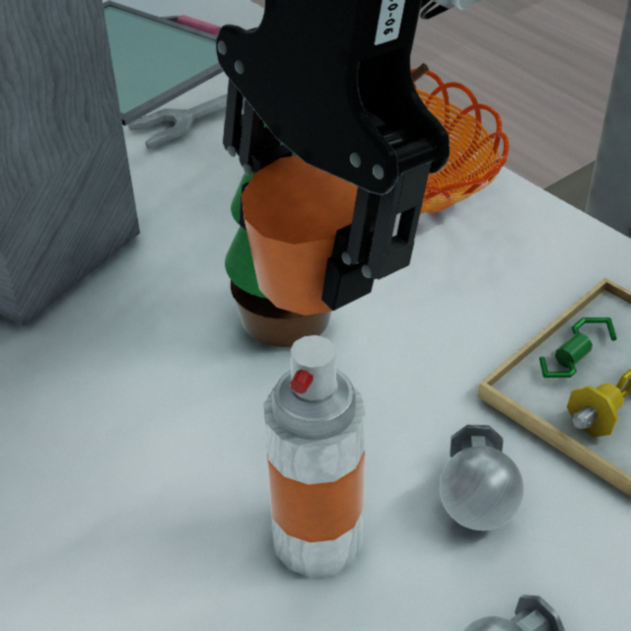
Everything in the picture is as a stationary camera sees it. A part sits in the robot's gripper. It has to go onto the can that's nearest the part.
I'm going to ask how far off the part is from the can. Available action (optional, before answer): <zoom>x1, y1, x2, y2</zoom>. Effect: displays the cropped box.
<zoom>170, 150, 440, 420</zoom>
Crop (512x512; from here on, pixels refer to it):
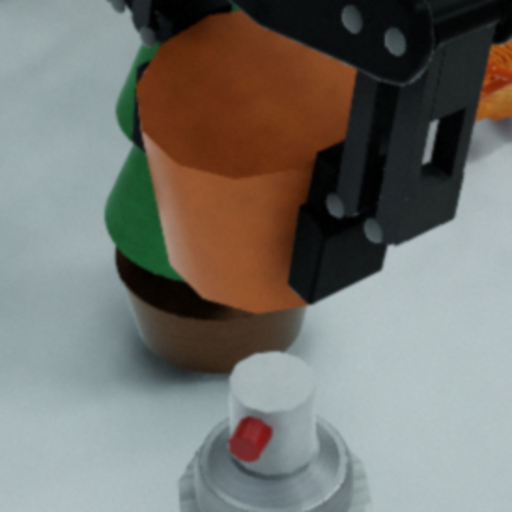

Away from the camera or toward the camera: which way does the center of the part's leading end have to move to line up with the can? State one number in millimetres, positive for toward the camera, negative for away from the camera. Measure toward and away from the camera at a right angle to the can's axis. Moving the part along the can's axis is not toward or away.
4.7

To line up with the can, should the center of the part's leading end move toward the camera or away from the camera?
Toward

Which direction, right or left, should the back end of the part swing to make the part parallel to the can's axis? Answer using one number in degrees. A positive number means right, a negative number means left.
5

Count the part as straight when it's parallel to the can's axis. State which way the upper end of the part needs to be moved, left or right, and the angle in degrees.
Right, 5 degrees

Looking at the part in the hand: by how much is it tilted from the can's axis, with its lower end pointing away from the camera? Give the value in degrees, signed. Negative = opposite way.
10

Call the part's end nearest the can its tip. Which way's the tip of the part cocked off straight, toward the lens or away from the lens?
Away

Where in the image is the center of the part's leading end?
[271, 227]

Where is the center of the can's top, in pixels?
[271, 381]

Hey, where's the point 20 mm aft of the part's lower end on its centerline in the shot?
[262, 161]

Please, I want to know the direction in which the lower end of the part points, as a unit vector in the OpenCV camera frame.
[0.09, 0.60, 0.80]

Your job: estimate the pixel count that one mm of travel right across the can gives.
4.8

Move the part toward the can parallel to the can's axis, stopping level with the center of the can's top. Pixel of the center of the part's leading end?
[274, 365]

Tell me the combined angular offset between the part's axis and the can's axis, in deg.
11°
